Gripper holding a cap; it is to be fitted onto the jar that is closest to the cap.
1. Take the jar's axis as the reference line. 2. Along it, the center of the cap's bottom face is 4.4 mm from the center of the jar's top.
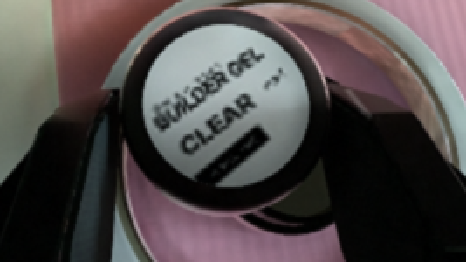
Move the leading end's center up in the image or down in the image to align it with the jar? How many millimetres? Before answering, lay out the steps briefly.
Leading end at (220, 121), jar at (299, 143)
Gap along the axis ≈ 4.4 mm
Pushed straight on, it lands at (219, 125)
Its miss has a component of 17.1 px up in the image
Scale that way ≈ 4.75 px/mm
Offset = 17.1 / 4.75 = 3.6 mm
Answer: down, 3.6 mm

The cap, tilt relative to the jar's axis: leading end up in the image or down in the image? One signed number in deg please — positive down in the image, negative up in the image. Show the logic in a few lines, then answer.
Leading end at (220, 121)
10 mm back along its center line: (224, 109)
If it were straight, that would be at (225, 110)
The difference has a component of 0.3 px up in the image
At about 5.37 px/mm, that's 0.3 / 5.37 = 0.1 mm
Its back end leans asin(0.1 / 10) = 1° that way, so its leading end points down in the image
Answer: 1

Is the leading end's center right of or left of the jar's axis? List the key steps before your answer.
Leading end at (220, 121), jar at (299, 143)
Gap along the axis ≈ 4.4 mm
Pushed straight on, it lands at (219, 125)
Its miss has a component of 80.0 px left
Scale that way ≈ 4.76 px/mm
Offset = 80.0 / 4.76 = 16.8 mm
Answer: left

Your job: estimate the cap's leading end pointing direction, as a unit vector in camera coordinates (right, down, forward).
[-0.03, 0.29, 0.96]

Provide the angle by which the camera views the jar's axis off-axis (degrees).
16°

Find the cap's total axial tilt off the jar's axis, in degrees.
1°
